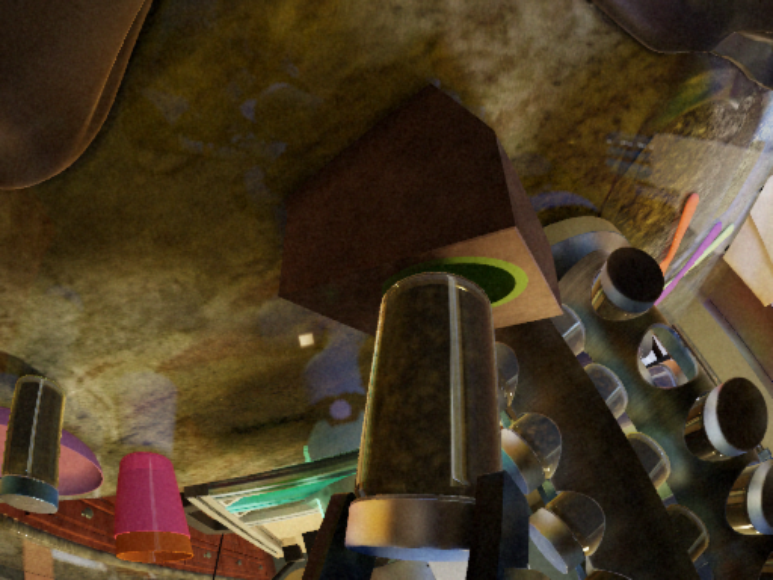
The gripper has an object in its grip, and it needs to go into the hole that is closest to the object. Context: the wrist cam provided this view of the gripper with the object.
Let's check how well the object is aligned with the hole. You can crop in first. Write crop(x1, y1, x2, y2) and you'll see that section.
crop(230, 130, 680, 580)
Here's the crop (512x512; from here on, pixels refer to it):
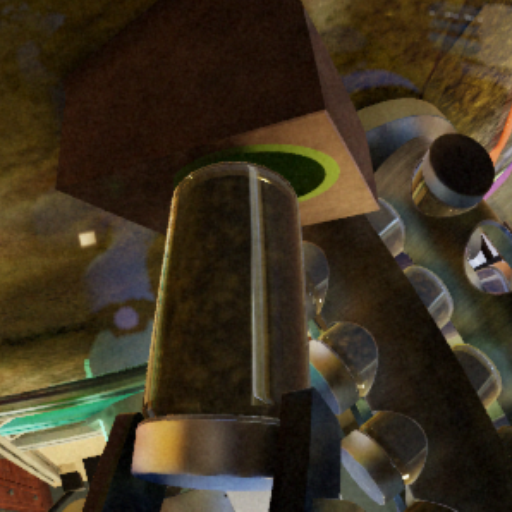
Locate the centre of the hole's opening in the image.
[256, 183]
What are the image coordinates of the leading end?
[235, 202]
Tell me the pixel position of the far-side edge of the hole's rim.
[256, 206]
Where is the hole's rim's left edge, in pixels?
[187, 188]
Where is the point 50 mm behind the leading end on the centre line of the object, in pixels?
[230, 337]
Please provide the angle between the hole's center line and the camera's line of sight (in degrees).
68°
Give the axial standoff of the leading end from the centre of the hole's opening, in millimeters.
7 mm
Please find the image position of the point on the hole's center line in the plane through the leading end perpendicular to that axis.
[258, 202]
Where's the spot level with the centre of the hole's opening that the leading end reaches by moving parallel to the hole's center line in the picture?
[233, 183]
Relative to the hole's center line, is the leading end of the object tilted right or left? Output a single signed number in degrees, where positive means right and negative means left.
+3
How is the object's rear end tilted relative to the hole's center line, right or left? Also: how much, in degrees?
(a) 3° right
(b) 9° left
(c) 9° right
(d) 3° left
d
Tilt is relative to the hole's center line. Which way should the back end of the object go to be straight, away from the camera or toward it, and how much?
Away from the camera, 21 degrees.
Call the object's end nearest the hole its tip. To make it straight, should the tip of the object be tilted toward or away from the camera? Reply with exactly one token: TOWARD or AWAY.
TOWARD
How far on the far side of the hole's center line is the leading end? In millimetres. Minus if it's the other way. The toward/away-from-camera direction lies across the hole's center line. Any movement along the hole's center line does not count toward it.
-2
